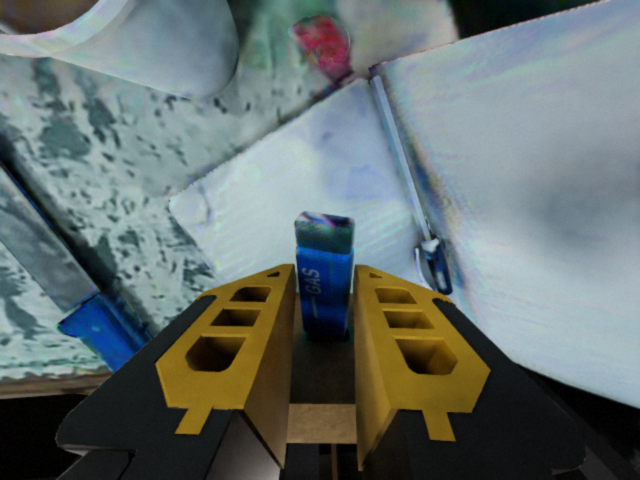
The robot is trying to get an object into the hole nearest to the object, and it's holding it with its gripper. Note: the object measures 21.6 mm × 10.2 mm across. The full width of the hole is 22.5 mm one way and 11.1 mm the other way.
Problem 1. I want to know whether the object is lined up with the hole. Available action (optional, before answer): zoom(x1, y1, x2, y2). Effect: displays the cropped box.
zoom(250, 190, 440, 380)
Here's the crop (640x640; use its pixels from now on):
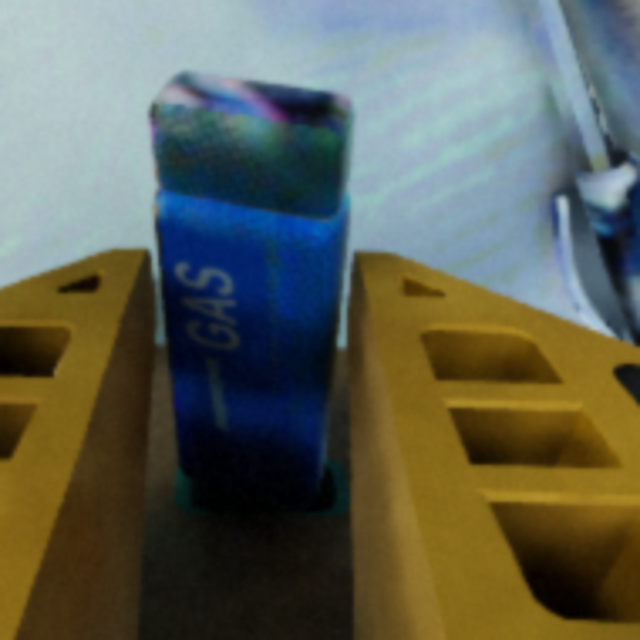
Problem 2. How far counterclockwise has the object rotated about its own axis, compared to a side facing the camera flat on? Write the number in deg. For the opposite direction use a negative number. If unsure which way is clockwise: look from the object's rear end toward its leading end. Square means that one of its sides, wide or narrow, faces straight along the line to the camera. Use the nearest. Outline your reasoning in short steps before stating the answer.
Across its leading end, its midline runs from x=187, y=454 to x=317, y=491
Square to the camera, that would run from x=183, y=471 to x=318, y=473
So it's rolled about 16° clockwise
=> -16
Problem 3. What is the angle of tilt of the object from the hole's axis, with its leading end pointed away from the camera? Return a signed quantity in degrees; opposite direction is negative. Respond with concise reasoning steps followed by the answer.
If it were straight, the object would be seen about 49° from end-on
It's seen about 32° from end-on
Its rear end leans 49 - 32 = 17° closer to the camera, so its leading end points farther from the camera
=> 17
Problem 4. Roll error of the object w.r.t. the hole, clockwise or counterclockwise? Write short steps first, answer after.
Across its leading end, its midline runs from x=187, y=454 to x=317, y=491
Matched to the hole, that would run from x=183, y=472 to x=318, y=471
So it's rolled about 18° clockwise
=> clockwise
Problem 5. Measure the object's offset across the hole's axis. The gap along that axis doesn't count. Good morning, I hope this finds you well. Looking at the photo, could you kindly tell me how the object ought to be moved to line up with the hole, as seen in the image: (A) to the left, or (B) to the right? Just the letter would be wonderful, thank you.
B
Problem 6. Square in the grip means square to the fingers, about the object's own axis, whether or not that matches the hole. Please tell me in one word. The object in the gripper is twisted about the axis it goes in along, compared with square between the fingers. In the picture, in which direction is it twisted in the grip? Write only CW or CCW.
CW
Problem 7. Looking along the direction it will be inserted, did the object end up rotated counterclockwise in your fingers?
No
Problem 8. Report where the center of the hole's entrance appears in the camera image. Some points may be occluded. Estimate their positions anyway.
x=261, y=483
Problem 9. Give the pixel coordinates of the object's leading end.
x=250, y=472
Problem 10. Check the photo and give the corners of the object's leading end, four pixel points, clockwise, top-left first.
x=197, y=429, x=323, y=463, x=310, y=520, x=176, y=481
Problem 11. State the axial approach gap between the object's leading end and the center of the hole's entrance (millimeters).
1.9 mm
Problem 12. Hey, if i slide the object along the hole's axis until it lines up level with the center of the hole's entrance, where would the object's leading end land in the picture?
x=250, y=482
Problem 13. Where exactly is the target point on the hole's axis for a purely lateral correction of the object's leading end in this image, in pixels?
x=261, y=473
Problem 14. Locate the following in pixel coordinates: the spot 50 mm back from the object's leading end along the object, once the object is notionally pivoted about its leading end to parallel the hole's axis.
x=260, y=162
